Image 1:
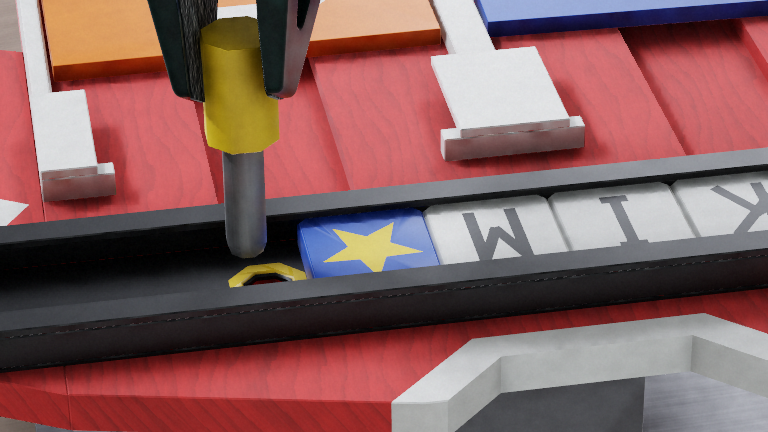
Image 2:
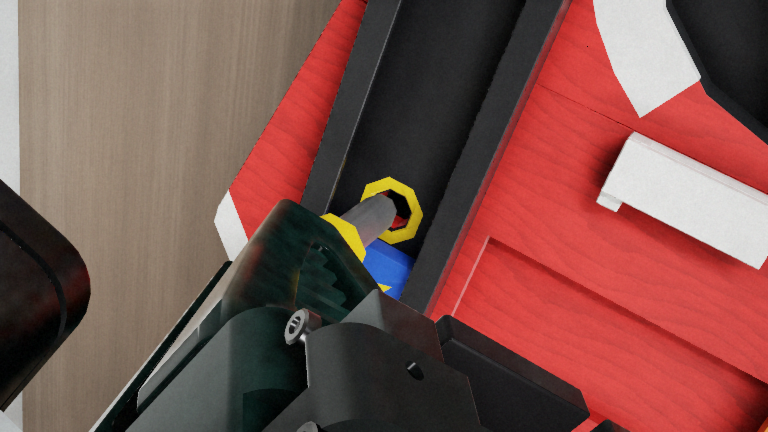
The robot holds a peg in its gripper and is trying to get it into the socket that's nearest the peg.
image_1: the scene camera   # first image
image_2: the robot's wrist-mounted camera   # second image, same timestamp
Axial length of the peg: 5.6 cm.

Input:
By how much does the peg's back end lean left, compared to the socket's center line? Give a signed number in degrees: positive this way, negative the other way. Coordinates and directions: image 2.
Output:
-1

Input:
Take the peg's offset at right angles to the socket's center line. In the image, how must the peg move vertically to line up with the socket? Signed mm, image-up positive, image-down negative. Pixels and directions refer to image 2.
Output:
-4 mm

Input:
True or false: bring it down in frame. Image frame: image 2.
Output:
True

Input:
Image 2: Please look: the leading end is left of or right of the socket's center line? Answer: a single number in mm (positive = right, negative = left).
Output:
2

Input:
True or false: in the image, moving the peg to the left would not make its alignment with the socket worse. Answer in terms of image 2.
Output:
True

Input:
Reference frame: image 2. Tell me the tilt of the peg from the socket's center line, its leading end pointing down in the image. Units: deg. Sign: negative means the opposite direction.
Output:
-1

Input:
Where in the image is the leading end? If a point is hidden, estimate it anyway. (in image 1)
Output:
[246, 250]

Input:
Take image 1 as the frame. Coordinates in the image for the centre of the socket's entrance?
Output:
[268, 285]

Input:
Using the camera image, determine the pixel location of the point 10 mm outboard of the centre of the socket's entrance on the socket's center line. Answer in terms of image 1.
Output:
[267, 248]

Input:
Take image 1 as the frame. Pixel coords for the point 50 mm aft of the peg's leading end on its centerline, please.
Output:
[238, 57]

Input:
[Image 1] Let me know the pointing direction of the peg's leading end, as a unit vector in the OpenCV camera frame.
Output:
[0.01, 0.86, 0.51]

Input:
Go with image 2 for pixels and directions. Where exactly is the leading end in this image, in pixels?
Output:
[383, 208]

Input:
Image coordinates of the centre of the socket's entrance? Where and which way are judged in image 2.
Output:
[390, 211]

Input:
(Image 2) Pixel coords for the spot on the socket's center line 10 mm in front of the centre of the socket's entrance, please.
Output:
[374, 222]

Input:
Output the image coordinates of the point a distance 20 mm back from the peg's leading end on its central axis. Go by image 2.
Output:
[350, 233]

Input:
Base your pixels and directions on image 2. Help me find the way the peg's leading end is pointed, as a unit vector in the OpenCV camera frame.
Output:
[0.39, -0.31, 0.86]

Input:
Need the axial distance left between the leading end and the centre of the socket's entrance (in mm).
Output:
10 mm

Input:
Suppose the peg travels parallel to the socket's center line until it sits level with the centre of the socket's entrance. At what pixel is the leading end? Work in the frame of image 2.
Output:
[397, 197]

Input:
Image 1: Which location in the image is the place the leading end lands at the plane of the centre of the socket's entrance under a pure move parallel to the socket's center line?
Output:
[248, 285]

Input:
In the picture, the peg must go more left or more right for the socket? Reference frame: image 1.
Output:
More right

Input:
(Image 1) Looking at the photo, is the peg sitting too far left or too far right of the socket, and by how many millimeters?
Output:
Too far left, 5 mm
